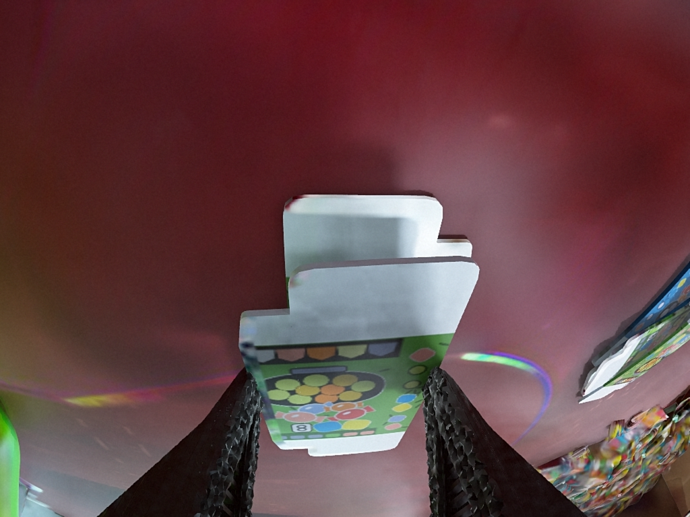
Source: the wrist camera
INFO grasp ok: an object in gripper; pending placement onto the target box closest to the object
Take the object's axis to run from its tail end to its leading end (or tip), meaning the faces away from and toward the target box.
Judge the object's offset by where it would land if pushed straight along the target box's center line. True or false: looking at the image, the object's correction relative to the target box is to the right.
True
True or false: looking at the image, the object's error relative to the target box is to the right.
False
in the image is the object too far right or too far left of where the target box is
too far left
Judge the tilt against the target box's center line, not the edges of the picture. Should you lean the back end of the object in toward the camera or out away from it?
toward
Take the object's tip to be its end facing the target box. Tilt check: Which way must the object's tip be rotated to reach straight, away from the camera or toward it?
The tip must be rotated 4° away from the camera.
